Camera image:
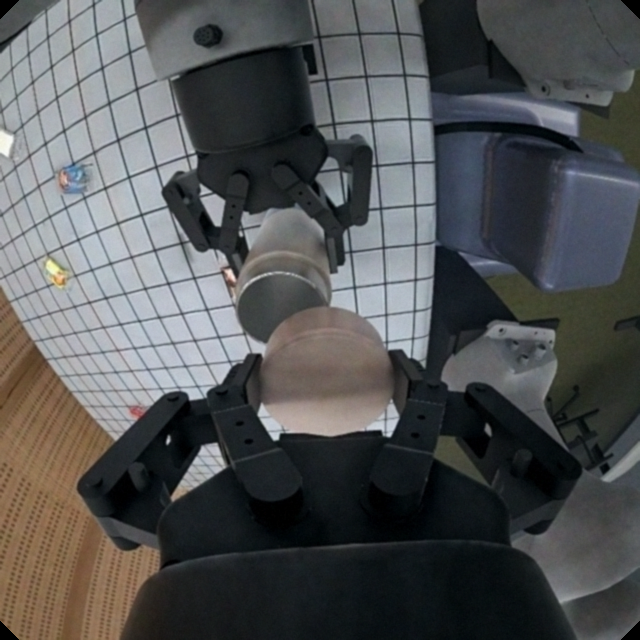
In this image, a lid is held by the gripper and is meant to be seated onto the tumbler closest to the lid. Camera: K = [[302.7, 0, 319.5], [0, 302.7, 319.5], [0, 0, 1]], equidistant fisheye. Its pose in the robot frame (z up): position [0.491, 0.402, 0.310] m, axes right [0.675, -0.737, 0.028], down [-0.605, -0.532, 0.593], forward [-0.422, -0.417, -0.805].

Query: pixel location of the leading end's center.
(325, 362)

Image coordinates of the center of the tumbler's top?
(280, 313)

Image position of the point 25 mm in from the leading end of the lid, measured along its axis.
(327, 391)

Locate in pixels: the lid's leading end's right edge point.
(384, 363)

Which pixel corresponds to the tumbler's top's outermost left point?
(234, 312)

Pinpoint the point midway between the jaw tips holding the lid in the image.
(325, 369)

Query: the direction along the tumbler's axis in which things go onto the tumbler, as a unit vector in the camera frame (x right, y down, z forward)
[-0.03, -0.59, 0.80]

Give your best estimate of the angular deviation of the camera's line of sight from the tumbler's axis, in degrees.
36°

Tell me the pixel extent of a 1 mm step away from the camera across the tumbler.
1.4

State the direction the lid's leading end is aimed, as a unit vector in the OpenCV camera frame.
[-0.01, -0.42, 0.91]

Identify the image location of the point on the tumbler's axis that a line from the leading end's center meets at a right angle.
(276, 351)

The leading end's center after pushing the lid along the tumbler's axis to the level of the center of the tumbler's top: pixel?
(323, 324)

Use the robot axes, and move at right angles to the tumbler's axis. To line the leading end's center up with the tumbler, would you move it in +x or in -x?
-x

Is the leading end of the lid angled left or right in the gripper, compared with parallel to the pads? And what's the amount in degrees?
0°

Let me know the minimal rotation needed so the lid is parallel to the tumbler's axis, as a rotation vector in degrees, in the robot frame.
[8, -8, 0]

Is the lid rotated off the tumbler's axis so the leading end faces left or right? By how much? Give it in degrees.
right, 1°

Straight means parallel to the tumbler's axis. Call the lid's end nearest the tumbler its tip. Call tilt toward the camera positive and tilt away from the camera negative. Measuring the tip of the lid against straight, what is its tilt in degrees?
-11°

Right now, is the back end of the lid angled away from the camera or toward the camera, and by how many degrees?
Toward the camera, 11 degrees

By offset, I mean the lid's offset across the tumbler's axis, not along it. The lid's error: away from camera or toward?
Away from the camera.

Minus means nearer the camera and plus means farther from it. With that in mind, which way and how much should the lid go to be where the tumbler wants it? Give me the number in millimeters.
-6.7 mm

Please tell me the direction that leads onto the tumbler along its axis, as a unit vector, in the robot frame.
[0.00, 0.00, -1.00]

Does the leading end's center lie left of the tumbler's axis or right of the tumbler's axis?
right

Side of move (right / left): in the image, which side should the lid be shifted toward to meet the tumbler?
Left
